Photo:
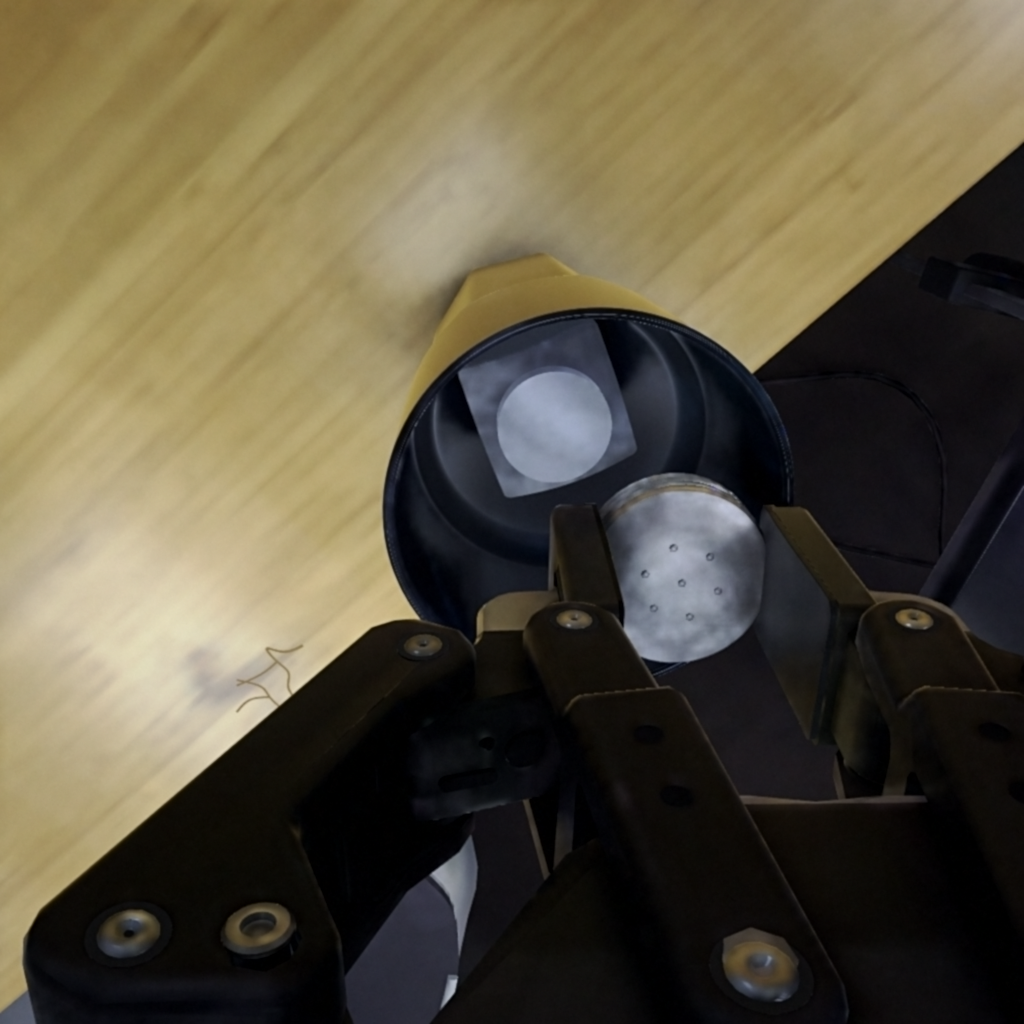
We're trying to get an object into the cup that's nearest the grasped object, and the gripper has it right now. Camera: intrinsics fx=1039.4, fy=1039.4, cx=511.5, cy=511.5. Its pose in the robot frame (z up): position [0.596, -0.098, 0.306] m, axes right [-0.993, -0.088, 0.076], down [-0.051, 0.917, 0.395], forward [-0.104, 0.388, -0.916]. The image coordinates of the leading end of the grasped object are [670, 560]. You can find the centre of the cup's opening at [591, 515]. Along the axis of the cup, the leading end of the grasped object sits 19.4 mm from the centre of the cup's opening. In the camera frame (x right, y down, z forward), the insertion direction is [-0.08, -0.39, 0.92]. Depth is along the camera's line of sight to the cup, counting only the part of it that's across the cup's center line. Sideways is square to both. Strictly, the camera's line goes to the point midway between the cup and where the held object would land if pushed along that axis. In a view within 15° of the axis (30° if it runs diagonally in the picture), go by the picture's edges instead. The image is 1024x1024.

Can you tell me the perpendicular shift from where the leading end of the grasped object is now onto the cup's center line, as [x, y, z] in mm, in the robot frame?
[10.5, 0.7, 0.0]

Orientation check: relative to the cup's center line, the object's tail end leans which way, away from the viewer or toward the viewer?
Toward

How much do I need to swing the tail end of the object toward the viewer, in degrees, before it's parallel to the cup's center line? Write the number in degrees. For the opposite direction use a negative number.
-6.2

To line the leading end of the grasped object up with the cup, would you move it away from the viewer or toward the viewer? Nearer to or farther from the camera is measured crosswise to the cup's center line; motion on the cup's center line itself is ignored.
Toward

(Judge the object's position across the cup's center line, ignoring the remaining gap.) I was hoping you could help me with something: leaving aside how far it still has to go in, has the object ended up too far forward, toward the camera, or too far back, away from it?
back

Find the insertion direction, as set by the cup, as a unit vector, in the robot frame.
[0.00, 0.00, -1.00]

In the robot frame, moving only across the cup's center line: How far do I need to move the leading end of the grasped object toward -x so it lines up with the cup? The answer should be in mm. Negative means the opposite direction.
-10.5
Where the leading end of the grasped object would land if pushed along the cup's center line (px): [647, 514]
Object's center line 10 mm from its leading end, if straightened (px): [683, 587]
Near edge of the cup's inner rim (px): [512, 337]
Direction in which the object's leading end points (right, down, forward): [-0.04, -0.30, 0.95]
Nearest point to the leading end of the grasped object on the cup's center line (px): [608, 561]
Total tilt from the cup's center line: 6.2°
